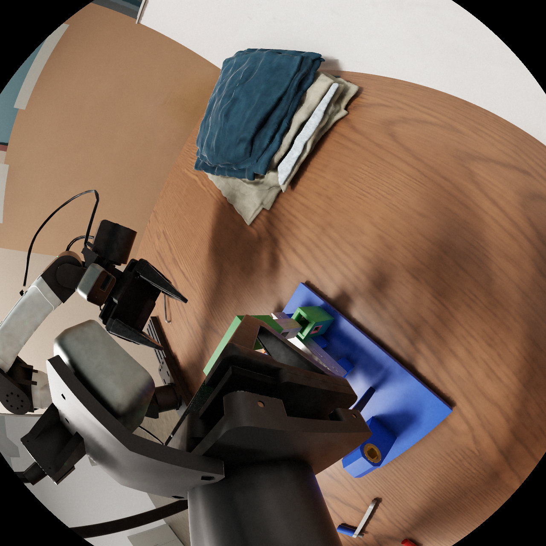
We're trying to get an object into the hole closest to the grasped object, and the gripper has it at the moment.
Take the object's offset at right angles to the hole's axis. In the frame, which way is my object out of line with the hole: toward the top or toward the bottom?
bottom
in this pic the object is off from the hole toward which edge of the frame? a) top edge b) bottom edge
b
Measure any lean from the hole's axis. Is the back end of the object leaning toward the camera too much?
Yes
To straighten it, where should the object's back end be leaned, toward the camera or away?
It should be leaned away from the camera.
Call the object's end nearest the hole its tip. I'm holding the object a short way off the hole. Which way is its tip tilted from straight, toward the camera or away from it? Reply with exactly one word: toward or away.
away
